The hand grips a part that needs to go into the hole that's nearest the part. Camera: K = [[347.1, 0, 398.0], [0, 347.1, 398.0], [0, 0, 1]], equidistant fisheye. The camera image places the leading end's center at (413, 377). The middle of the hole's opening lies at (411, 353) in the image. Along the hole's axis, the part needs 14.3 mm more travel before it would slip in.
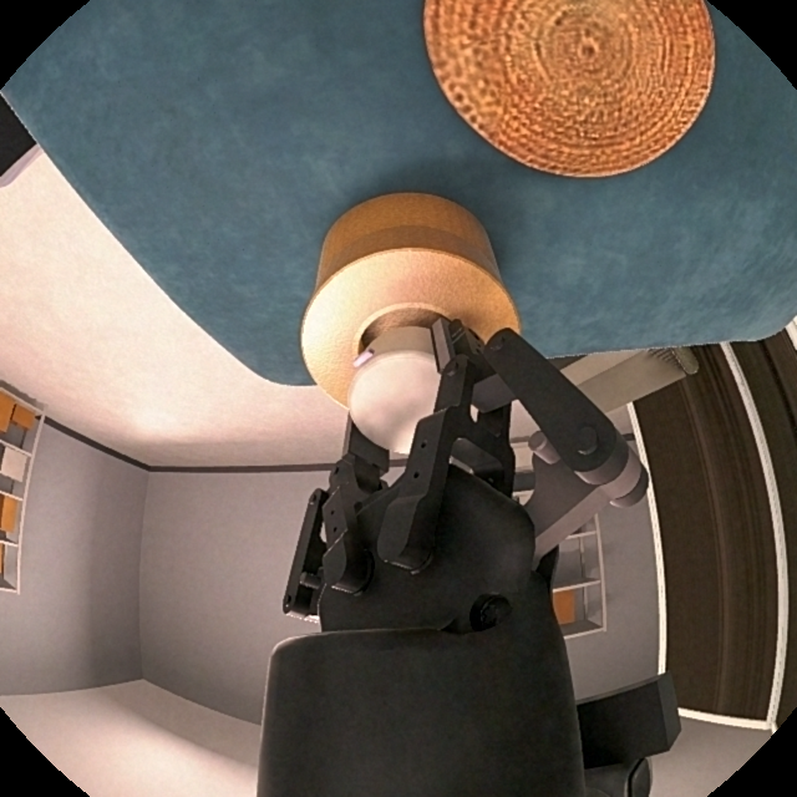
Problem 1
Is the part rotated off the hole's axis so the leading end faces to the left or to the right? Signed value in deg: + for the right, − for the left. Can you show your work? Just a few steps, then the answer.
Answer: Leading end at (413, 377)
20 mm back along its center line: (410, 400)
If it were straight, that would be at (414, 407)
The difference has a component of 4.5 px to the left
At about 2.24 px/mm, that's 4.5 / 2.24 = 2.0 mm
Its back end leans asin(2.0 / 20) = 6° that way, so its leading end points to the right
Answer: 6
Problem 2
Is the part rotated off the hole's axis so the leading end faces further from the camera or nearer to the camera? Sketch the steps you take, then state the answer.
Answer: Leading end at (413, 377)
20 mm back along its center line: (410, 400)
If it were straight, that would be at (414, 407)
The difference has a component of 6.4 px nearer to the camera
At about 1.52 px/mm, that's 6.4 / 1.52 = 4.2 mm
Its back end leans asin(4.2 / 20) = 12° that way, so its leading end points further from the camera
Answer: Further
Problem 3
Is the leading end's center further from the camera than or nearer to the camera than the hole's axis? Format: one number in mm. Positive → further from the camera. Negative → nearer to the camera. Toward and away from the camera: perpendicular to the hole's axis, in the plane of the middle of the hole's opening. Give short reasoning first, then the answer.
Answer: Leading end at (413, 377), hole at (411, 353)
Gap along the axis ≈ 14.3 mm
Pushed straight in, it lands at (412, 358)
Its miss has a component of 5.3 px further from the camera
Scale that way ≈ 1.49 px/mm
Offset = 5.3 / 1.49 = 3.6 mm
Answer: 3.6
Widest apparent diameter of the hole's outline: 108 px
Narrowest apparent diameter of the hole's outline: 84 px
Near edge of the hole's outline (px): (409, 307)
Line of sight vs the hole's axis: 39°
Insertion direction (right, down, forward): [0.00, -0.72, 0.69]
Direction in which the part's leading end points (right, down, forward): [0.12, -0.56, 0.82]
